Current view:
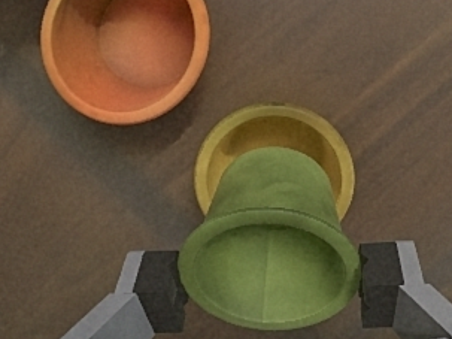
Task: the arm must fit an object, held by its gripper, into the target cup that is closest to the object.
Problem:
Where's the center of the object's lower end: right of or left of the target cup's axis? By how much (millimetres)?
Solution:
0.6 mm right
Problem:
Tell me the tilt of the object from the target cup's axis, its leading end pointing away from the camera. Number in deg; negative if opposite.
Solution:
-19
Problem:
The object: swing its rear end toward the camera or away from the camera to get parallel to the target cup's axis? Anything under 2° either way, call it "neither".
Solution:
Toward
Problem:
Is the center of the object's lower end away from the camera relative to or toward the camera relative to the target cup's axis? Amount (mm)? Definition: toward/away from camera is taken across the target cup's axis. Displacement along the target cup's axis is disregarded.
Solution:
0.4 mm toward
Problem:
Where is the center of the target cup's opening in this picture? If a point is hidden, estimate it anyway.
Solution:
(273, 183)
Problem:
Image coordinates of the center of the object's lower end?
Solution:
(275, 191)
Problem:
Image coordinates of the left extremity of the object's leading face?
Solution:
(219, 187)
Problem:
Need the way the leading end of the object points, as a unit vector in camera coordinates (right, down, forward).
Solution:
[0.02, -0.70, 0.72]
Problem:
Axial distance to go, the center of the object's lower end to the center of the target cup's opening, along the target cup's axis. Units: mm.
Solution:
8.5 mm
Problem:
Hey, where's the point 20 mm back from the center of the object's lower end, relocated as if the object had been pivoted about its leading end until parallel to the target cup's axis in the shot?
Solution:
(273, 215)
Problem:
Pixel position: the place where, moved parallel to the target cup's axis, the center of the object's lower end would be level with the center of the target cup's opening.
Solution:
(275, 183)
